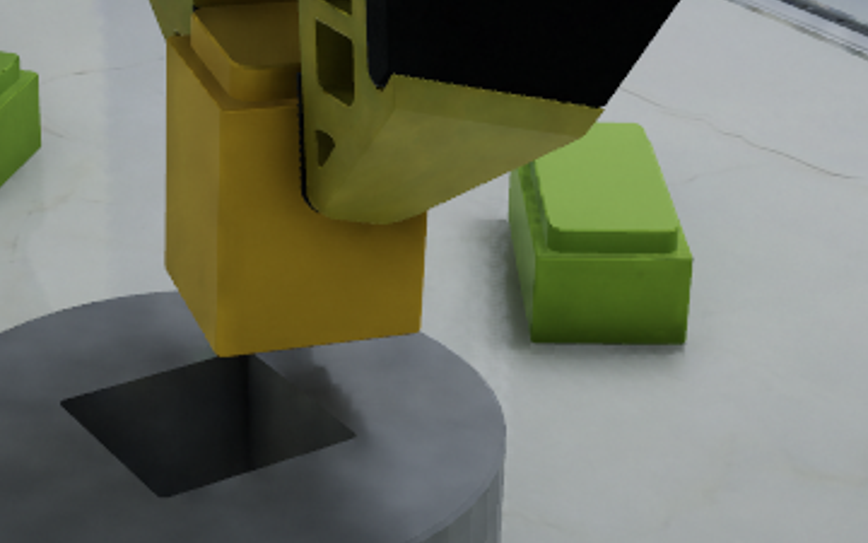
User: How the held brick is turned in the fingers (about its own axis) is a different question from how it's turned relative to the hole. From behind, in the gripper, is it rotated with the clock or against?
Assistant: with
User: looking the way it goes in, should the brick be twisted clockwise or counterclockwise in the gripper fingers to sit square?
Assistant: counterclockwise
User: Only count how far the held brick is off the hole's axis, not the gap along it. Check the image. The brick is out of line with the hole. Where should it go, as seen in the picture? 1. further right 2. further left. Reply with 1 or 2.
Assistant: 2
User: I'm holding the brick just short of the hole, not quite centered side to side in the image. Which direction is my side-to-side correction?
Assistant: Leftward.
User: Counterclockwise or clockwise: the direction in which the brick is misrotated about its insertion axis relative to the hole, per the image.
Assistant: clockwise
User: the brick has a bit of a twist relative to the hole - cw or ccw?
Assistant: cw
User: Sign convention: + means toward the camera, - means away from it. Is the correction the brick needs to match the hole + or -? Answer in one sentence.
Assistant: The correction is +.
